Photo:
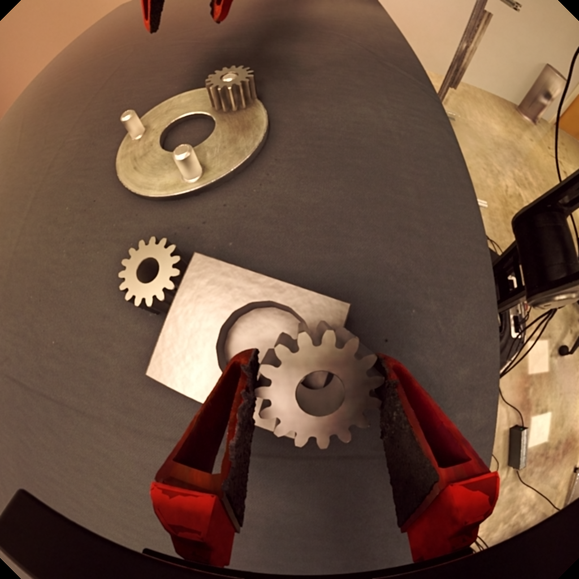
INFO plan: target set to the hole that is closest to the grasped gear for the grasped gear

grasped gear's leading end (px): (315, 371)
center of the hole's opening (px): (263, 348)
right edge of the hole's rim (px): (314, 348)
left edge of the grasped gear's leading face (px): (263, 371)
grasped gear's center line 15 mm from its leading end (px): (318, 383)
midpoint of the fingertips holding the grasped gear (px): (315, 367)
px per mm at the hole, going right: 2.3
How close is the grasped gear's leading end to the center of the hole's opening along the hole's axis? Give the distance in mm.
Can't tell exactly from nearly end-on: probably 0 to 10 mm. A look from the side would settle it.
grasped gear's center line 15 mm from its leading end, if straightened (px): (318, 373)
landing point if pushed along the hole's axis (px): (314, 371)
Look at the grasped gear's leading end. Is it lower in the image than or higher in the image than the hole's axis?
lower
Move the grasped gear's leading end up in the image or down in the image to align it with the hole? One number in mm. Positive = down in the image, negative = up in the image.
-9.7
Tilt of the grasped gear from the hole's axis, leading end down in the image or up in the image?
up
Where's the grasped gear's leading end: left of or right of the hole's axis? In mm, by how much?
21.7 mm right
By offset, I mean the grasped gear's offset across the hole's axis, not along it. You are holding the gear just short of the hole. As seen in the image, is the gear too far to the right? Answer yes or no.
Yes
